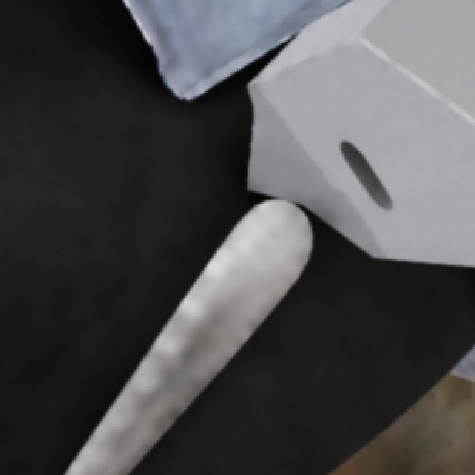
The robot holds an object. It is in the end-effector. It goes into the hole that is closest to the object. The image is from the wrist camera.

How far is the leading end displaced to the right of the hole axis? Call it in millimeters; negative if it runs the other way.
-8.0
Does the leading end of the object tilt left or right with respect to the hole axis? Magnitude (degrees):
Right, 1 deg
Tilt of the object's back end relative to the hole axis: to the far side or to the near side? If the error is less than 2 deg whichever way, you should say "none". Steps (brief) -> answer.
If it were straight, the object would be seen about 63° from end-on
It's seen about 70° from end-on
Its back end leans 70 - 63 = 7° to the far side, so its leading end points to the near side
Answer: Far side
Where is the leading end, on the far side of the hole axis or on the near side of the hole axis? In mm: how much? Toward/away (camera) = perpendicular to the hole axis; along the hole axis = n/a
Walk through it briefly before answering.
Leading end at [300, 210], hole at [367, 177]
Gap along the axis ≈ 12.4 mm
Pushed straight in, it lands at [327, 175]
Its miss has a component of 21.6 px to the far side
Scale that way ≈ 2.35 px/mm
Offset = 21.6 / 2.35 = 9.2 mm
Answer: Far side, 9.2 mm
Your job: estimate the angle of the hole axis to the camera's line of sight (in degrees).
55 deg
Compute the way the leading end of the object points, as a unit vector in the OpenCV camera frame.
[0.59, -0.75, 0.29]
